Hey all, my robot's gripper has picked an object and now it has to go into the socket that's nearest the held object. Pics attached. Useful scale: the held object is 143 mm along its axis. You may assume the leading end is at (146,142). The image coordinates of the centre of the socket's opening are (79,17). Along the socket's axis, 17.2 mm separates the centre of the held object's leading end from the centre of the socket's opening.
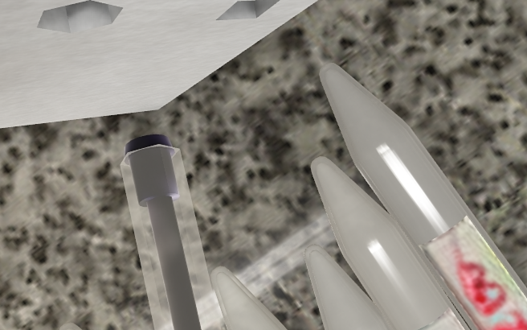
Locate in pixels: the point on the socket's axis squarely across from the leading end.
(107,150)

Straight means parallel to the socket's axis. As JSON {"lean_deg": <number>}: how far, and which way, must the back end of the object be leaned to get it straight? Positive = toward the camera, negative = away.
{"lean_deg": -14.3}

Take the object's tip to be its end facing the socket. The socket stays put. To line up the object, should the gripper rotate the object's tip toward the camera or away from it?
Rotate the tip 14.3° toward the camera.

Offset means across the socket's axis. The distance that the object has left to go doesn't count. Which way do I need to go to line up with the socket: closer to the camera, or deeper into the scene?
Deeper into the scene.

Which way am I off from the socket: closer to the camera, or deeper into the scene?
Closer to the camera.

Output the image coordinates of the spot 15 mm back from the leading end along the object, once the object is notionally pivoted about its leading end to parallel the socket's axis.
(169,254)

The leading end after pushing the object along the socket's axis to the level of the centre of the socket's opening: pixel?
(119,9)
